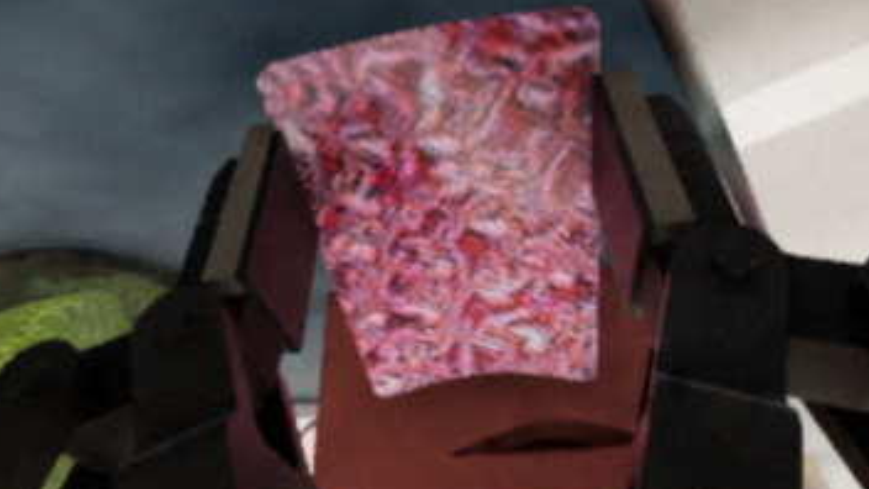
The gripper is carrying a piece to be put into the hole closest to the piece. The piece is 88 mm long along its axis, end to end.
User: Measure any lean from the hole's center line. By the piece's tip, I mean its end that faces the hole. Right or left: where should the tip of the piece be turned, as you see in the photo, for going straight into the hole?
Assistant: left

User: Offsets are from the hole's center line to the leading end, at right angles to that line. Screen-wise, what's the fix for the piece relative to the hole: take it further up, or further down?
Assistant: Take it further down on the screen.

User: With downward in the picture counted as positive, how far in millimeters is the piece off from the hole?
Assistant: -7.4 mm

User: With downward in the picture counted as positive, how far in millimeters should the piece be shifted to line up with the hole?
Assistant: +7.4 mm

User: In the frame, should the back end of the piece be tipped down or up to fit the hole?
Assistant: down

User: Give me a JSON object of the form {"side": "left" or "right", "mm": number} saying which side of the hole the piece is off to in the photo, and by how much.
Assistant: {"side": "left", "mm": 17.2}

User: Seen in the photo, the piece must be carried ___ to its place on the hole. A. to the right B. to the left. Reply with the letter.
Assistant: A
